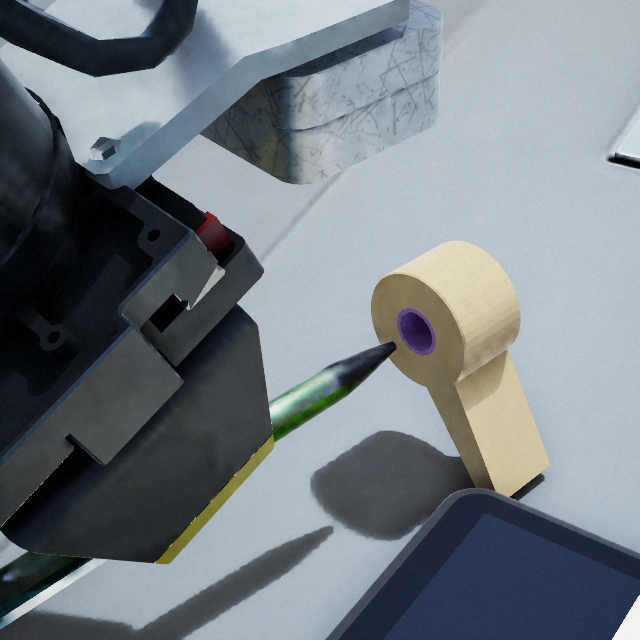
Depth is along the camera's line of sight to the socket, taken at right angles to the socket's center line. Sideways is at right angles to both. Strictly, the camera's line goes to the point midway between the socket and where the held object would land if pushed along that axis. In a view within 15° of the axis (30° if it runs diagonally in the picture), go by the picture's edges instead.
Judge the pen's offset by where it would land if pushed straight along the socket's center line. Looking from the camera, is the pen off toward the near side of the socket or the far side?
Near side
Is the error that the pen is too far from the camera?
No
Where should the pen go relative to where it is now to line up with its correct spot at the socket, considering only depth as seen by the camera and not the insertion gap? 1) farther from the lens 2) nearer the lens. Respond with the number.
1
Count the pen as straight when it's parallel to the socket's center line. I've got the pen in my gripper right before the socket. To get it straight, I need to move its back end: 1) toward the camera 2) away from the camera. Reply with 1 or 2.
1
